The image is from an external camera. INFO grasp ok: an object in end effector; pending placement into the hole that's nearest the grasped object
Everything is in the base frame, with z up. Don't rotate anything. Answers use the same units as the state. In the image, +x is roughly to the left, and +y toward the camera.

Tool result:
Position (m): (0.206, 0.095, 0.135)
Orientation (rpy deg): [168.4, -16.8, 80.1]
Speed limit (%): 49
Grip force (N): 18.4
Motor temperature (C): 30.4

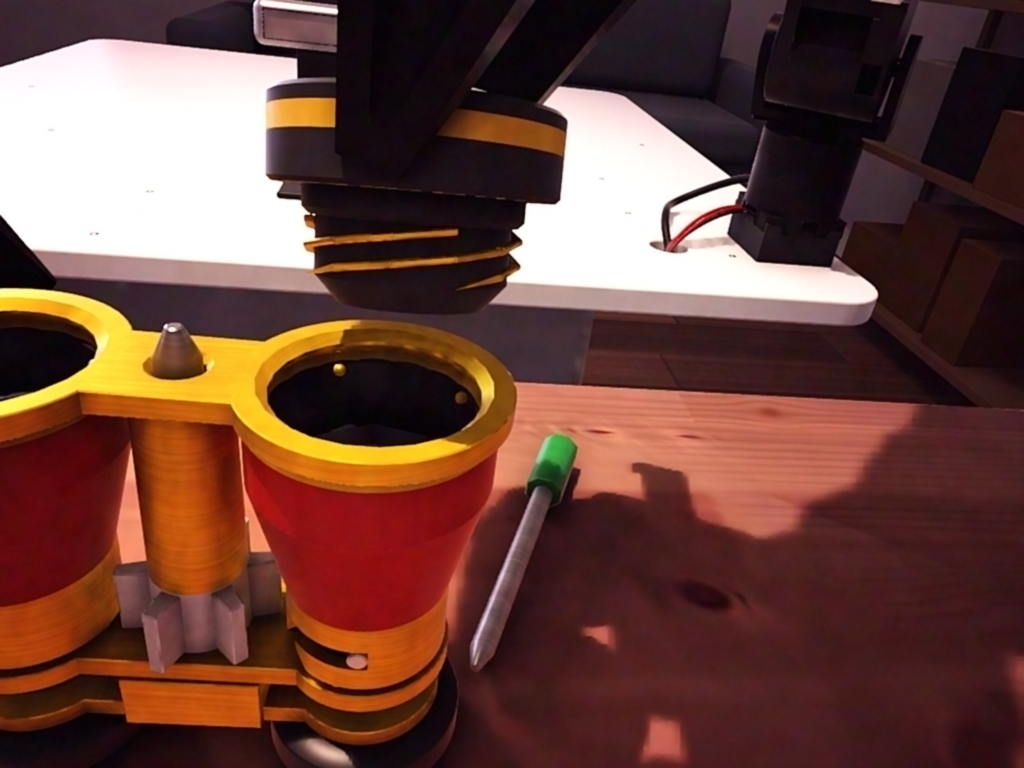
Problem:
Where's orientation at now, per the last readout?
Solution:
[168.4, -16.8, 80.1]

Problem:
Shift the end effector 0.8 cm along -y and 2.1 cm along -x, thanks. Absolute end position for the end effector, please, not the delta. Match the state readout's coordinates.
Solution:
(0.185, 0.087, 0.135)

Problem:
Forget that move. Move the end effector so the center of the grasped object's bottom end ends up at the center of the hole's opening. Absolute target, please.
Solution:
(0.211, 0.098, 0.120)
